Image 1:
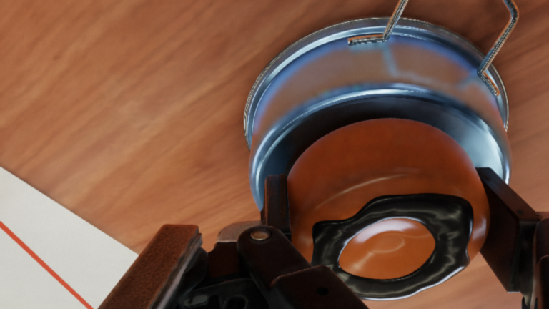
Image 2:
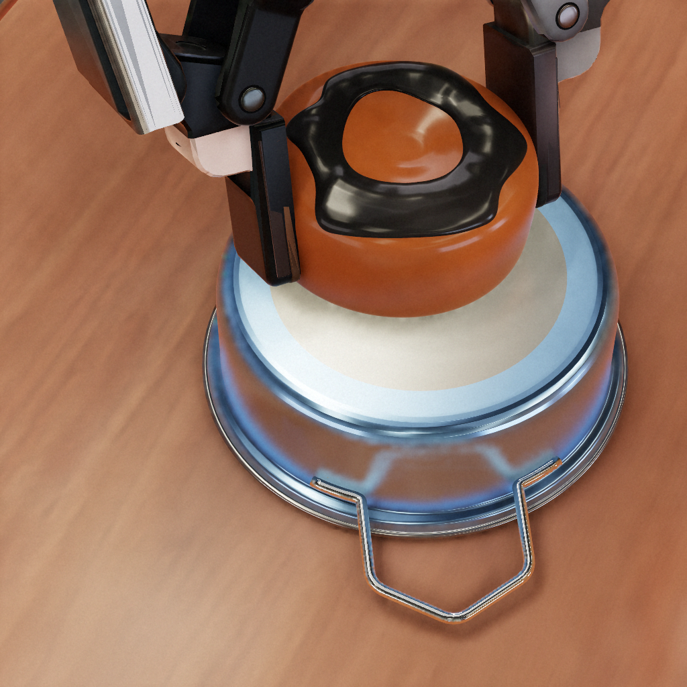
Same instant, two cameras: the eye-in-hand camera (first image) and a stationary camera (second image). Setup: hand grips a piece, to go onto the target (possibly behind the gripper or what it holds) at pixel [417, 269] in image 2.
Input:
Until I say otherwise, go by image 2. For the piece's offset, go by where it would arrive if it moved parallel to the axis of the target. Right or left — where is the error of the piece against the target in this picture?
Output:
Left
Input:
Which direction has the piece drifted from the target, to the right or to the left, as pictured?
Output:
It has drifted to the left.
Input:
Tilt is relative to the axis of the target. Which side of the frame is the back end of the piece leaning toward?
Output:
Right
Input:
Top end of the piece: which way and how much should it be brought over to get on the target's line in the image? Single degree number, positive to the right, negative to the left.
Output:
-4°
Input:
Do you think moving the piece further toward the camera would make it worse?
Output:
No
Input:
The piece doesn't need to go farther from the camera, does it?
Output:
No, it doesn't.
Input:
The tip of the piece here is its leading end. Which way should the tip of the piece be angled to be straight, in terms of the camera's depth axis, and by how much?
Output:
Away from the camera, 4°
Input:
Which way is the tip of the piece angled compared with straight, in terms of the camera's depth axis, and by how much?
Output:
Toward the camera, 4°
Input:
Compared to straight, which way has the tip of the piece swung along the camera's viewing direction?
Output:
Toward the camera
